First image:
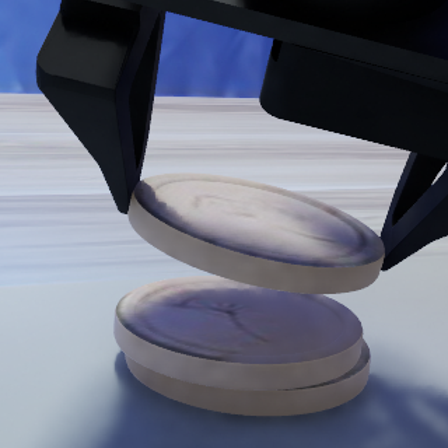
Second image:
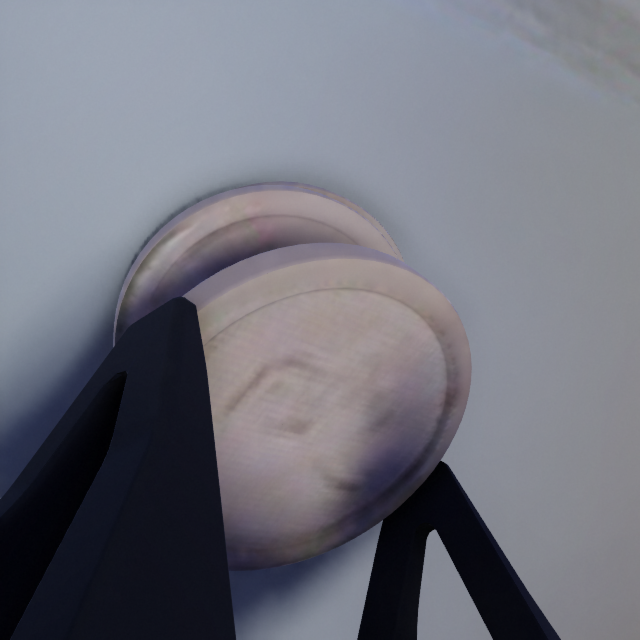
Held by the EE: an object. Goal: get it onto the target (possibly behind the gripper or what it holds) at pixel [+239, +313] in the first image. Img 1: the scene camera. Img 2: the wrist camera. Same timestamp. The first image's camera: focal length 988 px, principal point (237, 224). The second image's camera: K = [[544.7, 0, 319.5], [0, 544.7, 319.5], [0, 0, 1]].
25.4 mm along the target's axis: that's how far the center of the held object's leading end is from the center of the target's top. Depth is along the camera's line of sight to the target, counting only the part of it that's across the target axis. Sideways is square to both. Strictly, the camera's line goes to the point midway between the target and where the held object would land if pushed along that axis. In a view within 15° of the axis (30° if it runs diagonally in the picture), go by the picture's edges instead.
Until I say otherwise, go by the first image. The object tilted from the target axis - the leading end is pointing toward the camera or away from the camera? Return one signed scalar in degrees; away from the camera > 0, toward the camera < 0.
2

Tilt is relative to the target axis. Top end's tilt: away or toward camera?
toward

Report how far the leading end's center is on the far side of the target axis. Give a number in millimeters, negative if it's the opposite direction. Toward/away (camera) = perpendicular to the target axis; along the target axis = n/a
-4.5

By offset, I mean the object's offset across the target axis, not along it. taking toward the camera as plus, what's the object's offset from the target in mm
+4.5 mm

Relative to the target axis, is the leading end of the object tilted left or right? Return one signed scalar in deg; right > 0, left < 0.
-9

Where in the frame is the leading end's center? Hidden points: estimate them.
(253, 241)

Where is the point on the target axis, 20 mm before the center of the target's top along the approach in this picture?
(244, 253)

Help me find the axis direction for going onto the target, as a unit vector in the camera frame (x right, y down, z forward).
[-0.08, 0.96, 0.26]

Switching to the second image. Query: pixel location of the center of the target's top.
(276, 344)

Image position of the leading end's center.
(298, 410)

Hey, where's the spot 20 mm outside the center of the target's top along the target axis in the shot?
(297, 378)

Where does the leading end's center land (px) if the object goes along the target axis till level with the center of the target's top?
(272, 362)

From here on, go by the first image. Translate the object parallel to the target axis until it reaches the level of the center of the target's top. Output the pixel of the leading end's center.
(246, 319)

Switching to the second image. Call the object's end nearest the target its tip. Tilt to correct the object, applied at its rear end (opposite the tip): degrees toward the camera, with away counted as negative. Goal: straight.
9°

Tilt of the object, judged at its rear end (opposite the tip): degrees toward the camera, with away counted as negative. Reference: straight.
-9°

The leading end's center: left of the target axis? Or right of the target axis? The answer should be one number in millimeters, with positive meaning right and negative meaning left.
-3.3

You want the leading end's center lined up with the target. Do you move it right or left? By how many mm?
right, 3.3 mm
